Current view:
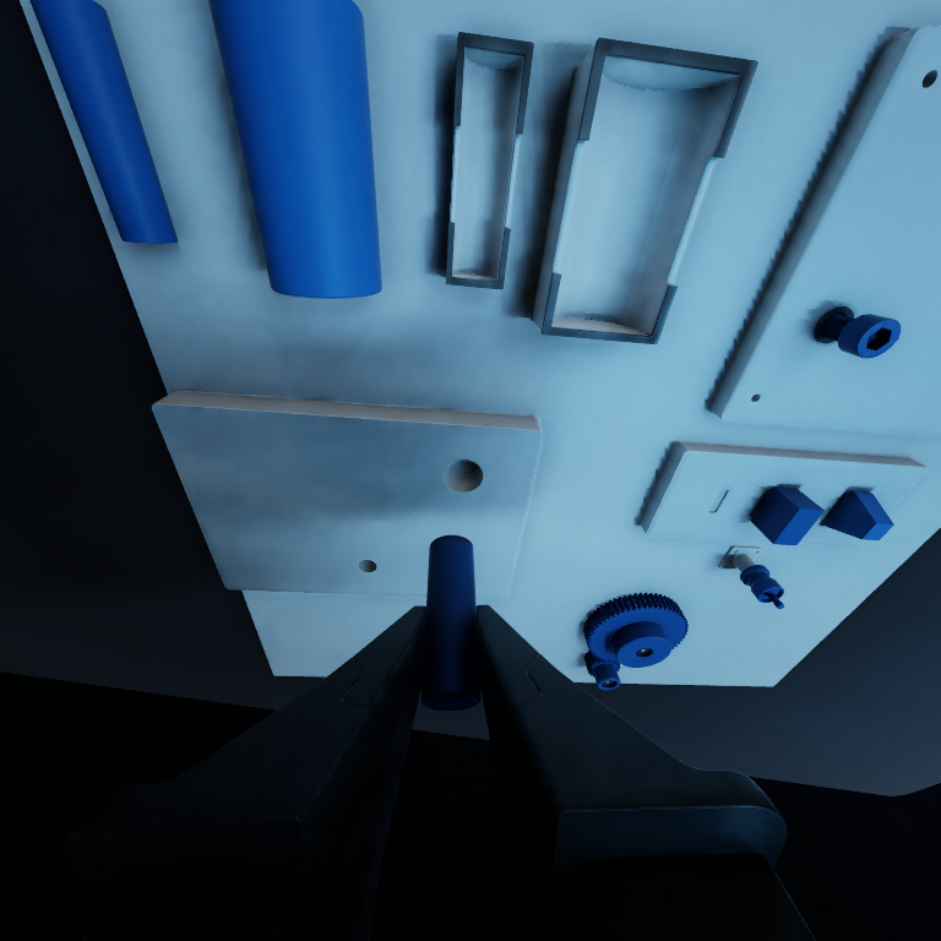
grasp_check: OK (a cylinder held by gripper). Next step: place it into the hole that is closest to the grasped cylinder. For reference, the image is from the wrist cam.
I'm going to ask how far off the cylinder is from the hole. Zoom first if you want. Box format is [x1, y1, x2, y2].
[300, 380, 710, 790]
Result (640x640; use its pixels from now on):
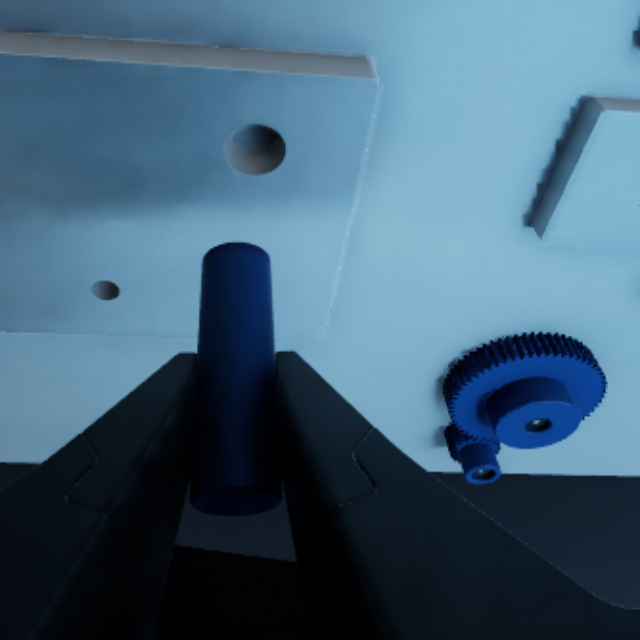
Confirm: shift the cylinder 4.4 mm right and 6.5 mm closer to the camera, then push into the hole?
Not yet. Swing the cylinder's tail end 10 deg closer to the camera, pivoting on its leading end. Then make that move, and slide it straight in.
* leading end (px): (236, 261)
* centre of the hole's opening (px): (254, 150)
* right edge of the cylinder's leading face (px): (270, 260)
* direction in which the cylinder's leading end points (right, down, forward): [-0.04, -0.69, 0.73]
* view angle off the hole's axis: 35 deg
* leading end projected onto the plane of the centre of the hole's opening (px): (238, 170)
